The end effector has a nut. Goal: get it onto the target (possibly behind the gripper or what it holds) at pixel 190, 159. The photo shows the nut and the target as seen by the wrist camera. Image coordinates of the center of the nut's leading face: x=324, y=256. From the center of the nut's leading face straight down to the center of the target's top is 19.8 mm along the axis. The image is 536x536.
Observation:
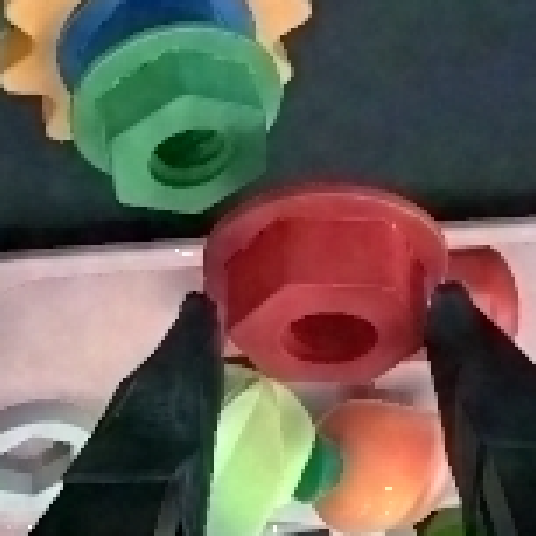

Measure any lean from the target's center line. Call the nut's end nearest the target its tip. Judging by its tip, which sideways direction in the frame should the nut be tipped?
Left
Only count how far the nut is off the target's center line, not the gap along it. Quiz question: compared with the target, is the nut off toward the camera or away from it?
Away from it
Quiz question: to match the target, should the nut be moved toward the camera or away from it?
Toward it
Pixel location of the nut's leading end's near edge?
x=306, y=181
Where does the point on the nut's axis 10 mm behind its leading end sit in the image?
x=328, y=321
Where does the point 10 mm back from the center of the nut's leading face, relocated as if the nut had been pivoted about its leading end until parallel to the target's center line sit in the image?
x=346, y=317
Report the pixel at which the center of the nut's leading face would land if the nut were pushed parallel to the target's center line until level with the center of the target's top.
x=288, y=153
